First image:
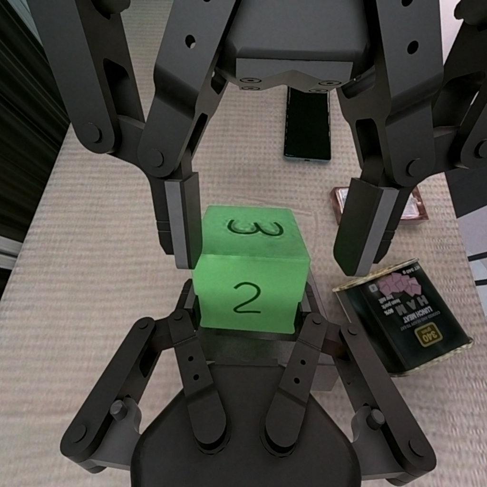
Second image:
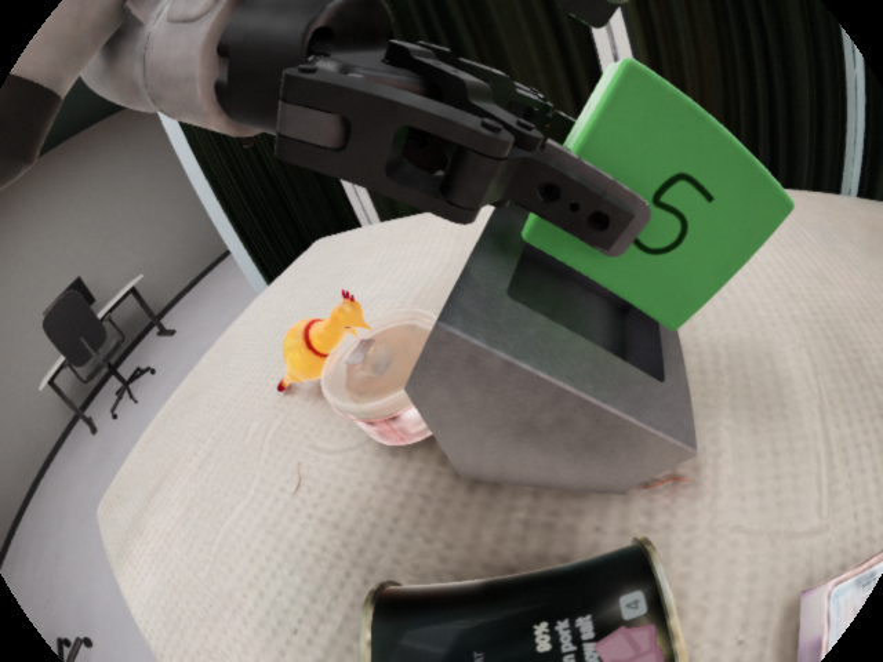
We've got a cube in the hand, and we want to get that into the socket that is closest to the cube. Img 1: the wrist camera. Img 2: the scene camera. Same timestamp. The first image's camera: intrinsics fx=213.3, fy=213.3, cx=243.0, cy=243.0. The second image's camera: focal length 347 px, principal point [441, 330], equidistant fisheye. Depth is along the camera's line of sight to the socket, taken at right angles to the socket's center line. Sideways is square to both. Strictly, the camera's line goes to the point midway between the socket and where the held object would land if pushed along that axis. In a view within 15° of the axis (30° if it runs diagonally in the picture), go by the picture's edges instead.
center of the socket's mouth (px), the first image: [255, 301]
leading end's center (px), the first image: [247, 295]
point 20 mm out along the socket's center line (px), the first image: [256, 286]
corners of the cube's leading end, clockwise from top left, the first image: [213, 267], [282, 268], [294, 334], [198, 331]
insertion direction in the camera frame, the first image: [0.00, 0.83, 0.55]
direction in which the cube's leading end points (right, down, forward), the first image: [-0.01, 0.84, 0.54]
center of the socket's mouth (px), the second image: [598, 287]
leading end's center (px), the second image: [604, 244]
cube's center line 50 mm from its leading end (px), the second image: [671, 153]
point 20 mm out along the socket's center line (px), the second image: [624, 254]
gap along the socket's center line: 15.7 mm
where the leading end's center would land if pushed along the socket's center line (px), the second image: [585, 269]
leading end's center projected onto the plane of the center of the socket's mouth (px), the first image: [246, 307]

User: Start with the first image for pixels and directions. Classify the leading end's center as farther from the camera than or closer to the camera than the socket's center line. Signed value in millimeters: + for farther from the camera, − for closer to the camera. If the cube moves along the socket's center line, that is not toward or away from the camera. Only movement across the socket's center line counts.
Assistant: -6.9

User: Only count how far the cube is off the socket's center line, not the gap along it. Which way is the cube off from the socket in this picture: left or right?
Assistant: left

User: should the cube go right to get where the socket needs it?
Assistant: yes

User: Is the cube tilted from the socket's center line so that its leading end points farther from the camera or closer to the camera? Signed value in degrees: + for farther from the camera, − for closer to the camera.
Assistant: -1

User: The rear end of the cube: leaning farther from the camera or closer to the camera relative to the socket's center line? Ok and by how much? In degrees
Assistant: farther, 1°
